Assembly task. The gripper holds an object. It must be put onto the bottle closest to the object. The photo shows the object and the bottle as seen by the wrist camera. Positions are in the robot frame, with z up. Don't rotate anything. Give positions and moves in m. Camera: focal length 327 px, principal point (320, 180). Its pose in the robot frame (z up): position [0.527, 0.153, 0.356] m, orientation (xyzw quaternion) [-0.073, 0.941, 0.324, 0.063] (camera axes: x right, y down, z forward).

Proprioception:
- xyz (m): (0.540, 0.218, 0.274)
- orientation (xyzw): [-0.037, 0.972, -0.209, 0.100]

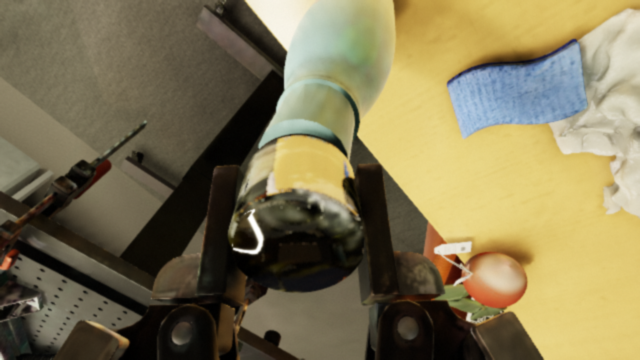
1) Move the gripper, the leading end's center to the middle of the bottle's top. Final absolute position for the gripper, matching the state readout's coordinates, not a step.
(0.540, 0.212, 0.270)
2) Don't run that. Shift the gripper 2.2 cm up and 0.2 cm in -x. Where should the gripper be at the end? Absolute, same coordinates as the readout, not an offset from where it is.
(0.538, 0.218, 0.296)
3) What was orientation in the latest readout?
[-0.037, 0.972, -0.209, 0.100]
